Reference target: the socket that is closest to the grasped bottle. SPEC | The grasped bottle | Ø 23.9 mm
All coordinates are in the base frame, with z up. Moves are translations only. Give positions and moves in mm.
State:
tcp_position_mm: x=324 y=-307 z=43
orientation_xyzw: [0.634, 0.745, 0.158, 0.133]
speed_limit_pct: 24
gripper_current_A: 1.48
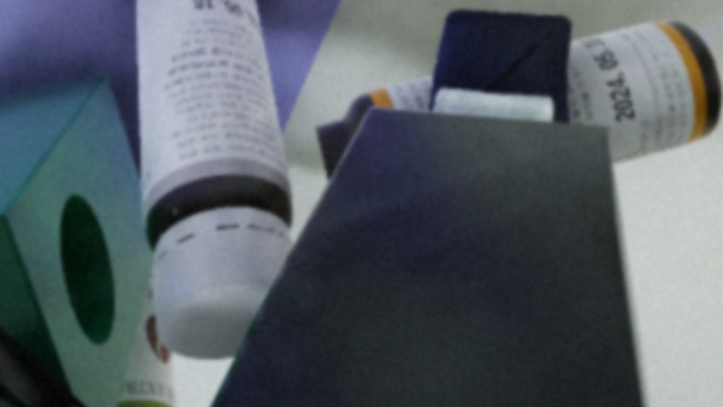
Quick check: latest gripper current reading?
1.48 A

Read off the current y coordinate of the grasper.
-307
